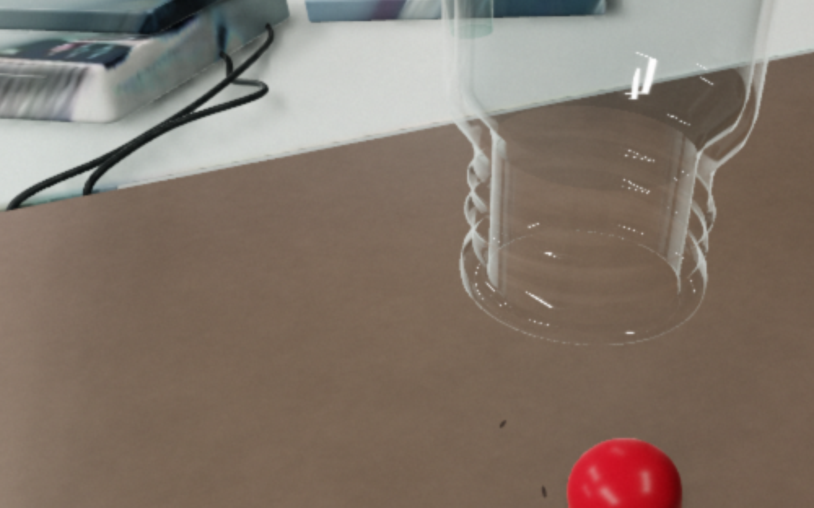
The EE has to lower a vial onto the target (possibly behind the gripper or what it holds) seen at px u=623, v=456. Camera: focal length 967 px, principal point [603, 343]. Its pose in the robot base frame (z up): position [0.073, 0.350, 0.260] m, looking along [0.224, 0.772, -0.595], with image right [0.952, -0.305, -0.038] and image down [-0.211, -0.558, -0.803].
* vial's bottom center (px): [583, 280]
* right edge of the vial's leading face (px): [702, 288]
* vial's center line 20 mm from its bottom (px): [602, 78]
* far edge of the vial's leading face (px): [581, 223]
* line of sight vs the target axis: 47 degrees
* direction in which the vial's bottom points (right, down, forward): [-0.09, 0.82, 0.57]

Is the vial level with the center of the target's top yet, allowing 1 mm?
no
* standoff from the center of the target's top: 21.3 mm
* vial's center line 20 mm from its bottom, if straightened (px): [570, 79]
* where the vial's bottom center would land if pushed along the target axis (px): [592, 445]

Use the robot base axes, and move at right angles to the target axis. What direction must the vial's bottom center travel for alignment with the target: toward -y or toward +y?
-y

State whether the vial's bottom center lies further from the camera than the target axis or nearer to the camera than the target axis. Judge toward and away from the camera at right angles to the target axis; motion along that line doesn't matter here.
further

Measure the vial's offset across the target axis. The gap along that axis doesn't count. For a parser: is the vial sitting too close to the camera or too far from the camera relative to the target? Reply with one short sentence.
It is too far from the camera.

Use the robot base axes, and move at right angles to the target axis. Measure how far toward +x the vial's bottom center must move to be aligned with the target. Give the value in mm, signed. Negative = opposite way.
2.6

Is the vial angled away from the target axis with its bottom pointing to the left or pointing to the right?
left

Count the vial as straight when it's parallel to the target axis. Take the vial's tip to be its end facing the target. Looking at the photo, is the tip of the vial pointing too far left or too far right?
It's pointing too far left.

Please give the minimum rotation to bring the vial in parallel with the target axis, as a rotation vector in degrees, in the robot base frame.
[-1, -8, 0]

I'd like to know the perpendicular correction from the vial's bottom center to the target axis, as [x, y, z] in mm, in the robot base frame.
[2.6, -2.8, 0.0]

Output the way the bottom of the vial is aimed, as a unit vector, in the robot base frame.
[-0.14, 0.01, -0.99]
